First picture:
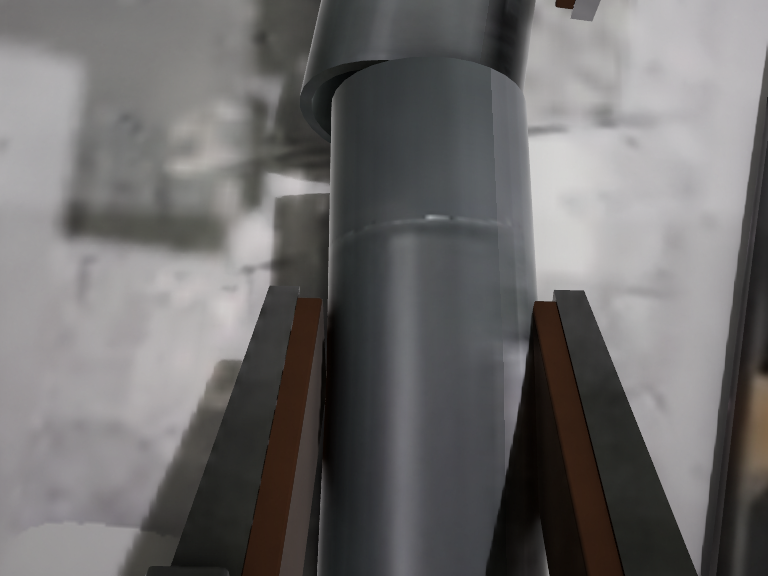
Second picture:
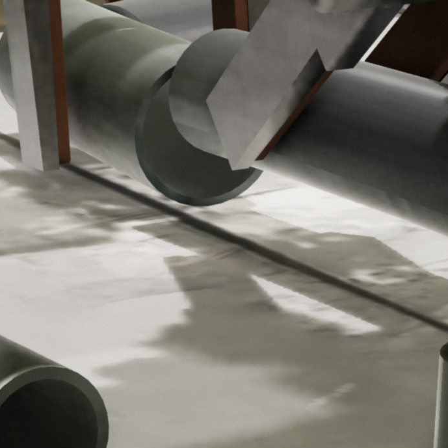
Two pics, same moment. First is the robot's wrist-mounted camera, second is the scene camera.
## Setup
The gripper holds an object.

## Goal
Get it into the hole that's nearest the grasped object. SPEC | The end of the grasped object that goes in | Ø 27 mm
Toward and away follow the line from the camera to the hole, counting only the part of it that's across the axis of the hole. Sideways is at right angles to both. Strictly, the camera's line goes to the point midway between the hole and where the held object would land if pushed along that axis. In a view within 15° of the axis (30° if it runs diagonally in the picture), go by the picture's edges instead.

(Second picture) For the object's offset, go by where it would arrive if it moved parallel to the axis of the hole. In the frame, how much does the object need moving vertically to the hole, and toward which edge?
9 mm, toward the bottom edge
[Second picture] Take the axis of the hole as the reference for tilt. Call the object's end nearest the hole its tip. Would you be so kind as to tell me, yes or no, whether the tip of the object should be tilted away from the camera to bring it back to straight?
Yes
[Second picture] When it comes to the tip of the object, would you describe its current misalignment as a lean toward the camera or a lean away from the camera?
Toward
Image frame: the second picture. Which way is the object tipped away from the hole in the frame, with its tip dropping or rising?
dropping
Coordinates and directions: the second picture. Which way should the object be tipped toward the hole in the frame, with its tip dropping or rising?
rising
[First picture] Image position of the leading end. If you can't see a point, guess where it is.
(428, 110)
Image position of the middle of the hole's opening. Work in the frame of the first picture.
(408, 120)
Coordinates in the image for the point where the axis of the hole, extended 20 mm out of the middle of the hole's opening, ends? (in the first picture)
(386, 244)
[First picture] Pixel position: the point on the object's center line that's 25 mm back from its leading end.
(426, 281)
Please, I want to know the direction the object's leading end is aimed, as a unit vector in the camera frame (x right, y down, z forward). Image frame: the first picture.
[0.03, -0.95, 0.31]
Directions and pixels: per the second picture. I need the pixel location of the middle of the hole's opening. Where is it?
(206, 130)
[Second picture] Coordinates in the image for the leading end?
(224, 91)
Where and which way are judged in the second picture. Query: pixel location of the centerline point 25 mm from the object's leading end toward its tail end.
(283, 110)
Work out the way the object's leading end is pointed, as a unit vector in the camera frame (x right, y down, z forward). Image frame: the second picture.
[-0.51, -0.21, 0.83]
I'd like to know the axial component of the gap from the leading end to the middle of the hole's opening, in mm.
3
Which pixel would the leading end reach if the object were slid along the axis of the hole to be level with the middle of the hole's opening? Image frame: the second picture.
(219, 88)
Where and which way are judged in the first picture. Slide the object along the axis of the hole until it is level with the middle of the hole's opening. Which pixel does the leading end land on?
(431, 92)
